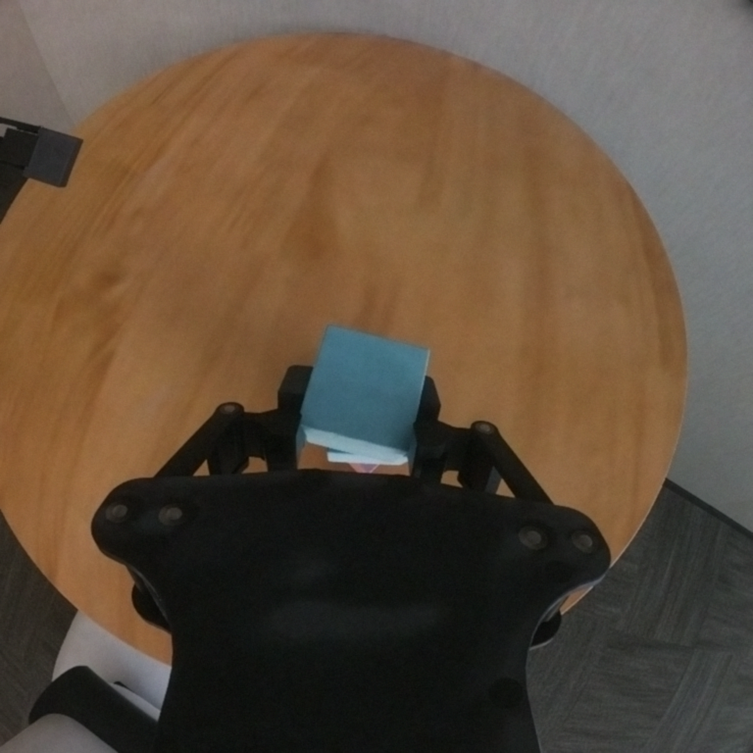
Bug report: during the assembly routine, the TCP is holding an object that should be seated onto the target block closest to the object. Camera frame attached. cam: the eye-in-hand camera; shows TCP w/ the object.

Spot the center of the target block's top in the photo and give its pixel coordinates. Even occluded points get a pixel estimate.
[373, 412]
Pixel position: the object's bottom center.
[361, 410]
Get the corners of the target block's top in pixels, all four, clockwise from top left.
[332, 367], [416, 374], [415, 457], [326, 453]
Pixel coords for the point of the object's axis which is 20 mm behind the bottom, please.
[364, 395]
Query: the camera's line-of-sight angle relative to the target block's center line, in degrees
14
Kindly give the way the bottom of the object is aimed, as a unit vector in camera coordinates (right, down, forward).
[-0.08, 0.31, 0.95]
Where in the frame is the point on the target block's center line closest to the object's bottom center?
[373, 411]
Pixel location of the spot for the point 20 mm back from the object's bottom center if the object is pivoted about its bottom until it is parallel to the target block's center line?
[366, 395]
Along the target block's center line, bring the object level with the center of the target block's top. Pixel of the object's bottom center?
[361, 411]
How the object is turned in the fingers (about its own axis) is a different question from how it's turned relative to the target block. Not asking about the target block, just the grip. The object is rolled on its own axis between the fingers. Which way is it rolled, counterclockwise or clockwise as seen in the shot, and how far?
Clockwise, 10°
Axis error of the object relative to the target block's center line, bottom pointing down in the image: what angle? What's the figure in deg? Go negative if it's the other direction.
0
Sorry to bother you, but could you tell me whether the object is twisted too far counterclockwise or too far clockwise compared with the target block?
Clockwise
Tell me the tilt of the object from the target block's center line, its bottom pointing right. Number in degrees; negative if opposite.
2
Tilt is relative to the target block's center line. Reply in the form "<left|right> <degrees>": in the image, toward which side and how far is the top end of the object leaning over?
left 2
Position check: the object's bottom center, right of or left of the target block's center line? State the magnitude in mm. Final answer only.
4 mm left
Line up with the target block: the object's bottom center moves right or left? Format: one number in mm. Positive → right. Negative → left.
4
